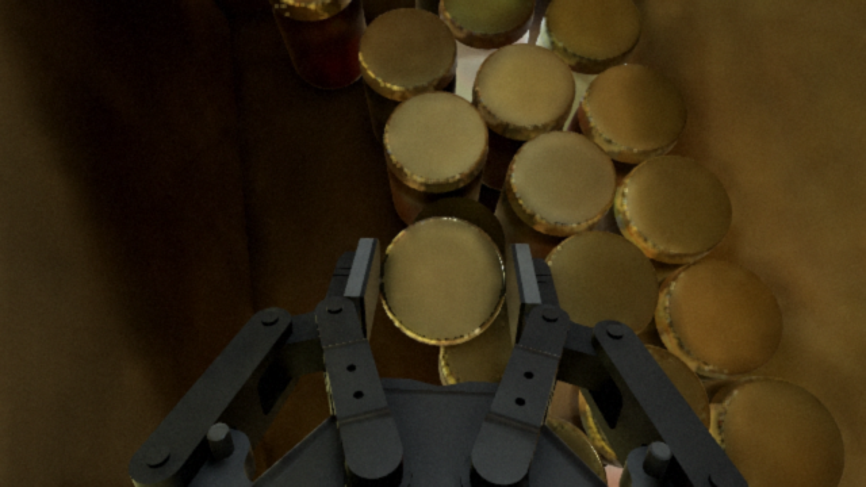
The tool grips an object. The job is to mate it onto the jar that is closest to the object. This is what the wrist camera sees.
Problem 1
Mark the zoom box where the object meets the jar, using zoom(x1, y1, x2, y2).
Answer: zoom(280, 127, 640, 487)
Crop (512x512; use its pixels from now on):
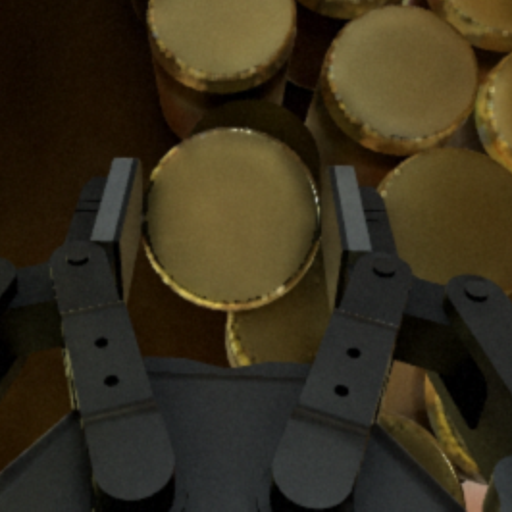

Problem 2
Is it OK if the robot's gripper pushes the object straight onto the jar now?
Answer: Not yet. Swing the object's back end 9.1° away from the camera, pivoting on its lower end. Move the object 4.1 mm right and 22.3 mm away from the camera. Then slide it straight on.
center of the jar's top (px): (251, 162)
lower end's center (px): (231, 219)
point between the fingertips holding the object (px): (232, 199)
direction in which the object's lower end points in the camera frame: [0.01, 0.16, 0.99]
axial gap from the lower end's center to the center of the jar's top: 14.3 mm
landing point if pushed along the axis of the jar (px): (230, 230)
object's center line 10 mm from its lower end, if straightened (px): (231, 210)
